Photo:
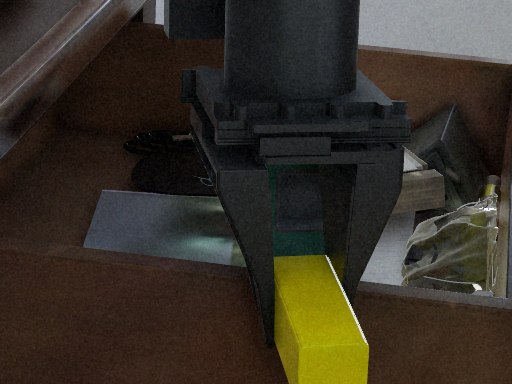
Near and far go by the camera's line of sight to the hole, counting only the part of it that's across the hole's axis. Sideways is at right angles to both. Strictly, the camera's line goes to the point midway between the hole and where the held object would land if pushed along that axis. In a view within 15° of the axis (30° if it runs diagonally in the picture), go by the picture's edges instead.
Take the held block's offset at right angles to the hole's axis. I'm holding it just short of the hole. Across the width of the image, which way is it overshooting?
To the left.
